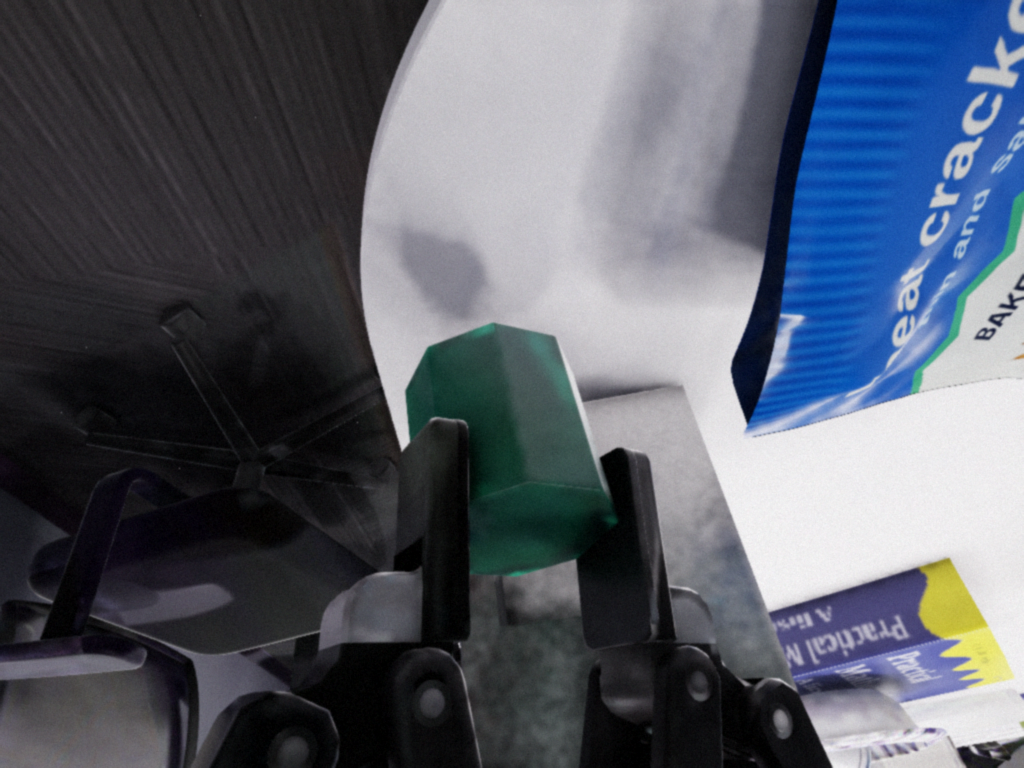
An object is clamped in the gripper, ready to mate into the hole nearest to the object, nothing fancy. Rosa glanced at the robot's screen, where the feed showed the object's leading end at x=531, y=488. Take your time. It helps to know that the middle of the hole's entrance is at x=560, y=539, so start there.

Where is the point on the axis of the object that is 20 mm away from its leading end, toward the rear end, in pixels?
x=503, y=449
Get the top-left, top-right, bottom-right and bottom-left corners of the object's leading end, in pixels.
x=483, y=433, x=549, y=409, x=588, y=556, x=509, y=580
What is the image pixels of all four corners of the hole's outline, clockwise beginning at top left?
x=483, y=484, x=613, y=461, x=651, y=604, x=499, y=629
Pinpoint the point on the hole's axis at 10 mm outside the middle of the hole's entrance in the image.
x=558, y=524
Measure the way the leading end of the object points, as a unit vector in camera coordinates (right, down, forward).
[0.33, 0.55, 0.77]
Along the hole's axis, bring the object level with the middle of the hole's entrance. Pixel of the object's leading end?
x=544, y=547
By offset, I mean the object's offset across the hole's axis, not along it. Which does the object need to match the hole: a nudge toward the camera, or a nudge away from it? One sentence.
It needs a nudge away from the camera.
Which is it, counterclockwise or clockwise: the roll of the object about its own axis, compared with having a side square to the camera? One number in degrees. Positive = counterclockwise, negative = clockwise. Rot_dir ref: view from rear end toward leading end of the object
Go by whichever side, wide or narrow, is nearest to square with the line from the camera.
-21
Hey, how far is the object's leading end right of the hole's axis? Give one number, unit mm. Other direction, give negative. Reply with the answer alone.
-5.0
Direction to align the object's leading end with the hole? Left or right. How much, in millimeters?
5.0 mm right
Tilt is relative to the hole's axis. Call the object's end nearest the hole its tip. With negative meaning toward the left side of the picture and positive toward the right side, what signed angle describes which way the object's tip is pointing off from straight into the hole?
+12°
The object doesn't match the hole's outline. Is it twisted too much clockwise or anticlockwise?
anticlockwise
